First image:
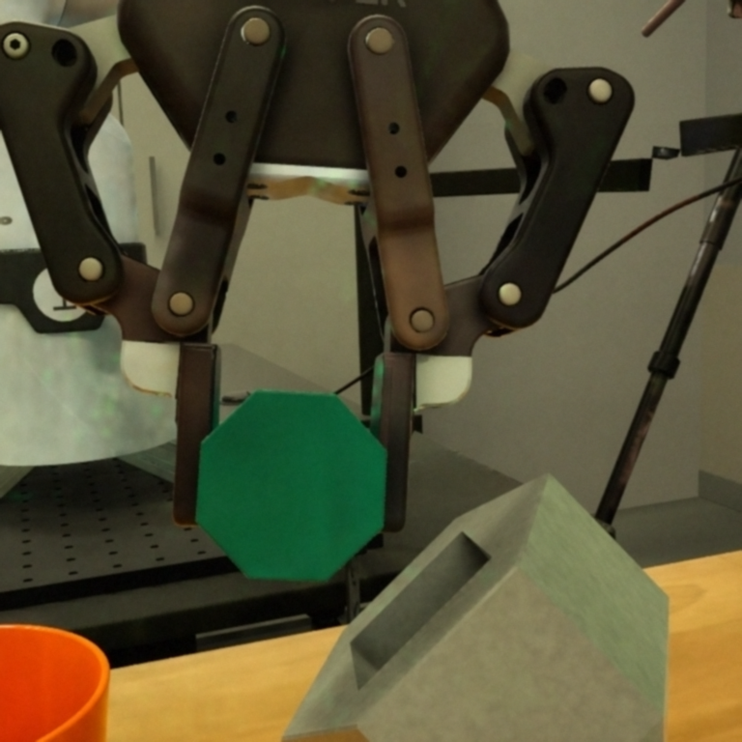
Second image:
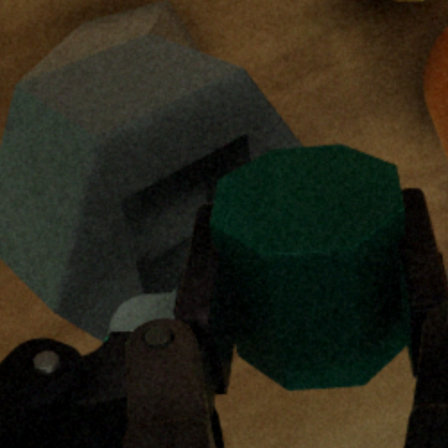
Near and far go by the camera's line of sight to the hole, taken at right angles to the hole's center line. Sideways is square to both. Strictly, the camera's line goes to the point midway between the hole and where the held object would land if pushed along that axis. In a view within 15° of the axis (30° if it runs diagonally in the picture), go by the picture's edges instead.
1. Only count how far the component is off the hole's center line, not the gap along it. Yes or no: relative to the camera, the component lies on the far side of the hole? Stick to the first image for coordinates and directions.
No

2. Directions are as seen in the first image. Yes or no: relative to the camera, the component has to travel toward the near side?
No
